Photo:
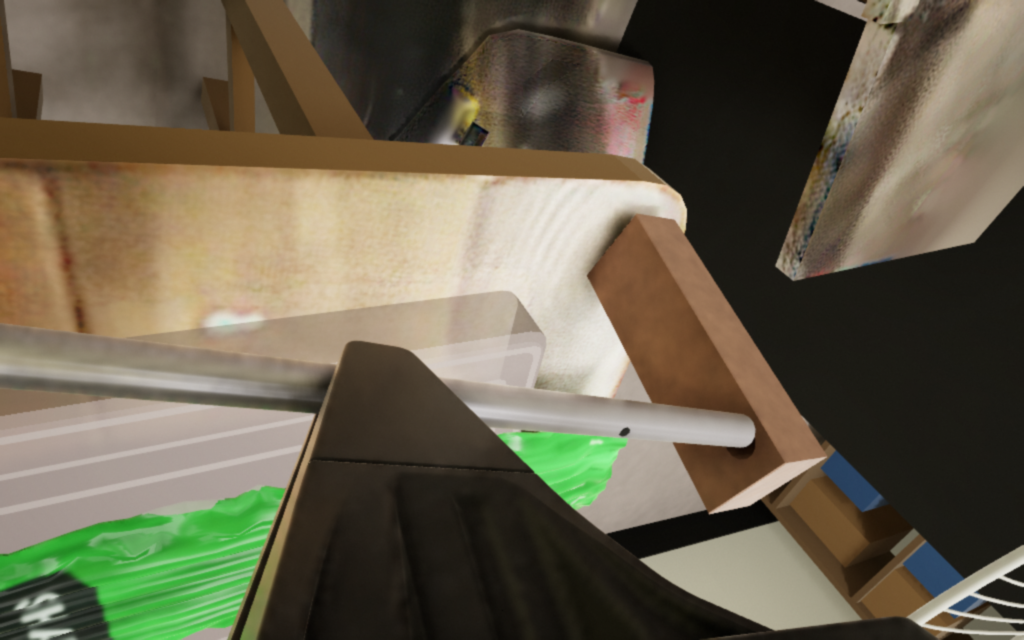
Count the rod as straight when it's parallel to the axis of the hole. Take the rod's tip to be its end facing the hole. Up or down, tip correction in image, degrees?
Up 7°
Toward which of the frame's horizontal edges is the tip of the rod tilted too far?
Toward the bottom edge
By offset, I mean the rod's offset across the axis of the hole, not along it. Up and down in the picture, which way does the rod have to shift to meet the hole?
Down
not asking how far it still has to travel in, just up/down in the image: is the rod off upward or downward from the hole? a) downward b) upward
b
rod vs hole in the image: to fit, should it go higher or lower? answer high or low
low
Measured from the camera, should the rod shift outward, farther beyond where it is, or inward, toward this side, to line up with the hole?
Outward
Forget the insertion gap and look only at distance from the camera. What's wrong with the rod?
Too close to the camera.
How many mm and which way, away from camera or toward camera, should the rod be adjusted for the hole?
7.3 mm away from the camera.
